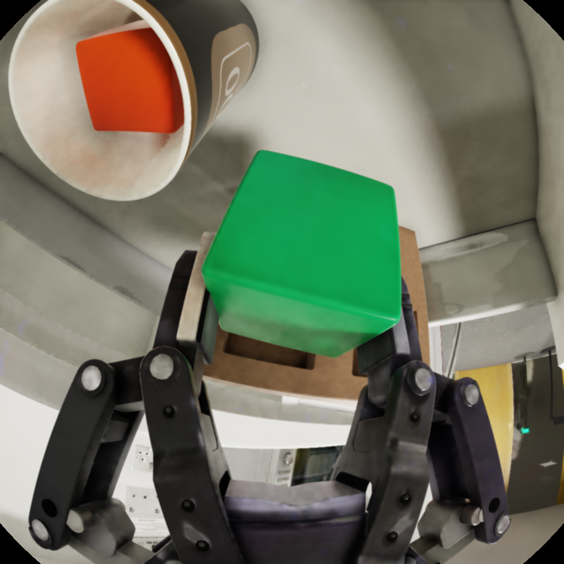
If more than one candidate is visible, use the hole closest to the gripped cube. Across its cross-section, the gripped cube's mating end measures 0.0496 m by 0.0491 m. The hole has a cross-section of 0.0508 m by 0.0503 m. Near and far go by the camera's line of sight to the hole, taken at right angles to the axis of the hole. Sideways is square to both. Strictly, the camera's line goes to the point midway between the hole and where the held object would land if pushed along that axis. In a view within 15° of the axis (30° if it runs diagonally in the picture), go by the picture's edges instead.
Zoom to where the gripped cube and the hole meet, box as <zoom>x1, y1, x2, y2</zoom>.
<zoom>160, 190, 400, 430</zoom>
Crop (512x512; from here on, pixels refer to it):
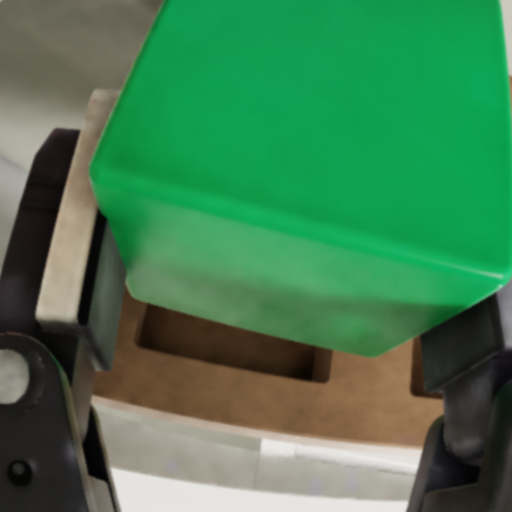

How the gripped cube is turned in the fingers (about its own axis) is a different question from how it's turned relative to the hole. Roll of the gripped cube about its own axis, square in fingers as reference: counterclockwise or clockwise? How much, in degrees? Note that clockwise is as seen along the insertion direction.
Clockwise, 10°
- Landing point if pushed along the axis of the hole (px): (250, 274)
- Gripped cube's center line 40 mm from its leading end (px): (323, 99)
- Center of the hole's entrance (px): (248, 273)

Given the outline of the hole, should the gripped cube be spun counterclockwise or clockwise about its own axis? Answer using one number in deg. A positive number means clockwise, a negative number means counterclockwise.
-3
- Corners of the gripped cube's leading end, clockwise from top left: (197, 92), (404, 147), (377, 360), (127, 299)
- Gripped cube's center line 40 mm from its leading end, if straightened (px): (341, 95)
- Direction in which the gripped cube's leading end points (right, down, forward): [-0.12, 0.44, 0.89]
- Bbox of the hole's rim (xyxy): [131, 170, 347, 384]

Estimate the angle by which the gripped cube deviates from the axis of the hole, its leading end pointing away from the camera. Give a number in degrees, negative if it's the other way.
+3

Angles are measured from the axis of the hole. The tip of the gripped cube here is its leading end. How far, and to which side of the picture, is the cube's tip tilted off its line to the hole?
3° to the right
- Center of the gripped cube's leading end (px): (280, 216)
